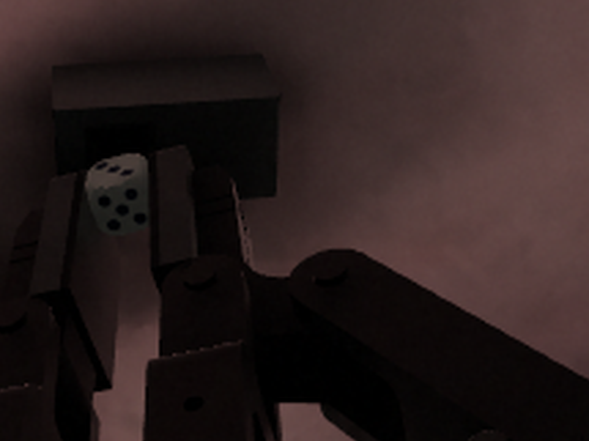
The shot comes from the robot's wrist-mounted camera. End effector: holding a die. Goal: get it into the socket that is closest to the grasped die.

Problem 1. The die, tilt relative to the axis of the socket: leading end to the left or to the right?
right
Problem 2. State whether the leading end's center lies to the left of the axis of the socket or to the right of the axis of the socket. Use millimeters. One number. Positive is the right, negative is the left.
-0.1
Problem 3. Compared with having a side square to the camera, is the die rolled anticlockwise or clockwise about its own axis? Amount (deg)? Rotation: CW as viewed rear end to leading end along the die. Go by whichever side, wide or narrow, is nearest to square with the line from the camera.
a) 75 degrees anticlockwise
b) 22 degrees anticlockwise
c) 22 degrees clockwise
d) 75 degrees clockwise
b
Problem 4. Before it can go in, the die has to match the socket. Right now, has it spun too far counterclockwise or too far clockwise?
counterclockwise
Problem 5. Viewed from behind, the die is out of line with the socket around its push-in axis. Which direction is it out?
Counterclockwise
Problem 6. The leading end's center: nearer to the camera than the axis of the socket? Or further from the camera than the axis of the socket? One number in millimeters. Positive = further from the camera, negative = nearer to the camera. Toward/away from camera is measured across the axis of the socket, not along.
0.3
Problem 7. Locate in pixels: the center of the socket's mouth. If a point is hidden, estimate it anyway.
(121, 155)
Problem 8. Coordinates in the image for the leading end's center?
(124, 179)
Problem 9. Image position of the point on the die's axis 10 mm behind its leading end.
(122, 207)
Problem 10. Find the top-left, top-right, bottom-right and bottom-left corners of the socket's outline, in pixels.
(89, 130), (151, 126), (152, 179), (92, 183)
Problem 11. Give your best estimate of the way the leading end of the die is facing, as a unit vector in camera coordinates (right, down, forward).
[0.09, -0.42, 0.90]
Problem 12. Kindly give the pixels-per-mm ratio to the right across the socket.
5.3
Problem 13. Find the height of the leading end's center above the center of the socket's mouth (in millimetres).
8.5
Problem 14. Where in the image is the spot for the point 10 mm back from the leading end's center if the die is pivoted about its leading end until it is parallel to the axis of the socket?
(129, 209)
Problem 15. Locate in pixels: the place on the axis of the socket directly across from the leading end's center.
(125, 178)
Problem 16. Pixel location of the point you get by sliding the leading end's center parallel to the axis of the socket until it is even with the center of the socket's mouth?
(121, 156)
